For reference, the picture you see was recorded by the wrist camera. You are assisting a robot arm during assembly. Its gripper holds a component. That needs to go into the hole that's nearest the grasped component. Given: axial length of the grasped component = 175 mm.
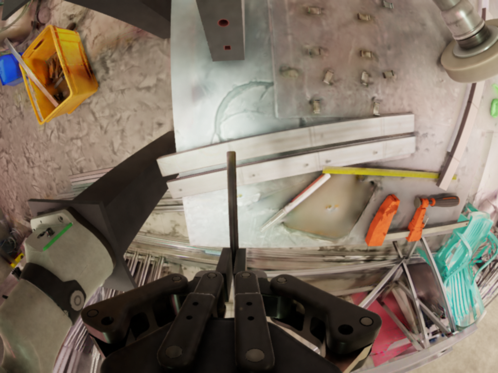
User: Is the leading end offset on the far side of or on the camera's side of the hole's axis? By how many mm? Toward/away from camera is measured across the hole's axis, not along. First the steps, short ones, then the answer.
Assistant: Leading end at x=231, y=151, hole at x=223, y=22
Gap along the axis ≈ 112.2 mm
Pushed straight in, it lands at x=233, y=25
Its miss has a component of 2.2 px away from the camera
Scale that way ≈ 0.79 px/mm
Offset = 2.2 / 0.79 = 2.8 mm
Answer: 2.8 mm to the far side
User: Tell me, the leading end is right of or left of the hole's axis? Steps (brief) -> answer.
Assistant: Leading end at x=231, y=151, hole at x=223, y=22
Gap along the axis ≈ 112.2 mm
Pushed straight in, it lands at x=233, y=25
Its miss has a component of 10.4 px right
Scale that way ≈ 1.2 px/mm
Offset = 10.4 / 1.2 = 8.7 mm
Answer: Right
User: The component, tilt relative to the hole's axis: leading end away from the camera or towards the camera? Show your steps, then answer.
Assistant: If it were straight, the component would be seen about 77° from end-on
It's seen about 88° from end-on
Its back end leans 88 - 77 = 11° away from the camera, so its leading end points towards the camera
Answer: Towards
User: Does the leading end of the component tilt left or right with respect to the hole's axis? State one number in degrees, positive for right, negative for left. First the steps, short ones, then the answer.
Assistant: Leading end at x=231, y=151
50 mm back along its center line: x=233, y=225
If it were straight, that would be at x=231, y=228
The difference has a component of 2.5 px right
At about 1.51 px/mm, that's 2.5 / 1.51 = 1.7 mm
Its back end leans asin(1.7 / 50) = 2° that way, so its leading end points left
Answer: -2
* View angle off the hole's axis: 44 deg
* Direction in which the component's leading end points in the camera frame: [-0.02, -0.99, -0.12]
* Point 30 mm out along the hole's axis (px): x=221, y=48
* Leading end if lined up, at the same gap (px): x=217, y=150
